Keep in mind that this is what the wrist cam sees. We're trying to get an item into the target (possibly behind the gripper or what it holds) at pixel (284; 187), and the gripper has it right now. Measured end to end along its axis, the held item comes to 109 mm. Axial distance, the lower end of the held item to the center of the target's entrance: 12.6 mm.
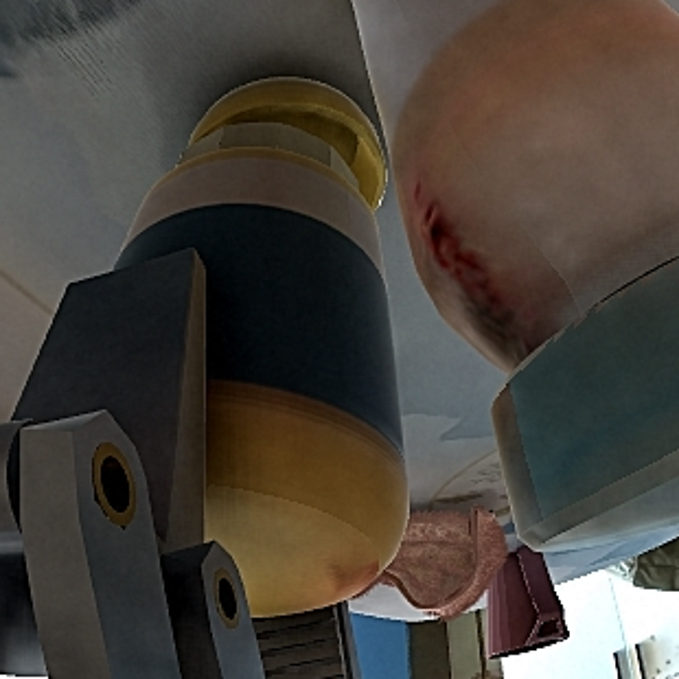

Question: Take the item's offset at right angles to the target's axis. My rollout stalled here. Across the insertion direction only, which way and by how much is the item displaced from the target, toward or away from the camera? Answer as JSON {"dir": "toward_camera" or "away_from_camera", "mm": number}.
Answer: {"dir": "toward_camera", "mm": 4}
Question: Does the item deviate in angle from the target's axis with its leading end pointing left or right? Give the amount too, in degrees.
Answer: 4° right
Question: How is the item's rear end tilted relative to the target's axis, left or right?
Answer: left
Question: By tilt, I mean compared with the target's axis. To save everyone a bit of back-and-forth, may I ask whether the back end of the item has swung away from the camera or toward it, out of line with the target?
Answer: Toward
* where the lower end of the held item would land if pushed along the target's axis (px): (263, 176)
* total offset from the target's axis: 8 mm
